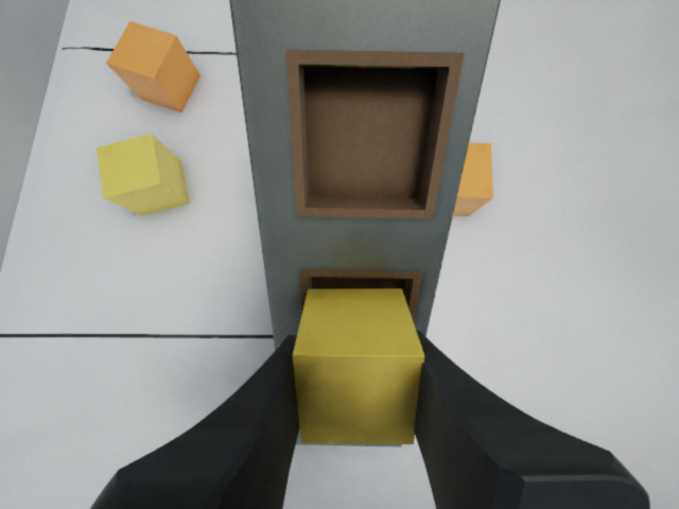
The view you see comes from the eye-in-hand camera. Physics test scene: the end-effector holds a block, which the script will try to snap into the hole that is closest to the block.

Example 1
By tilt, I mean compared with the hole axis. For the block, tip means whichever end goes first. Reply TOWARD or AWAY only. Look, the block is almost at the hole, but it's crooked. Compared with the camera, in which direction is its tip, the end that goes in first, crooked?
AWAY

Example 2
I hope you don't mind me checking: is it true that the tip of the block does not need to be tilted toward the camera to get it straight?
No

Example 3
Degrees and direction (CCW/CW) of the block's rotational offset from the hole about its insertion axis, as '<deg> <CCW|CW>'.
2 CCW

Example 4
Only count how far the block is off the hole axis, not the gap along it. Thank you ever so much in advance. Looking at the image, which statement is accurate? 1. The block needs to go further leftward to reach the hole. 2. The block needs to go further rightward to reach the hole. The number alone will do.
2

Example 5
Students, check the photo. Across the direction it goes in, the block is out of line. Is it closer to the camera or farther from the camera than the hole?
Farther

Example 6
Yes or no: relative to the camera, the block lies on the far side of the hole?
Yes
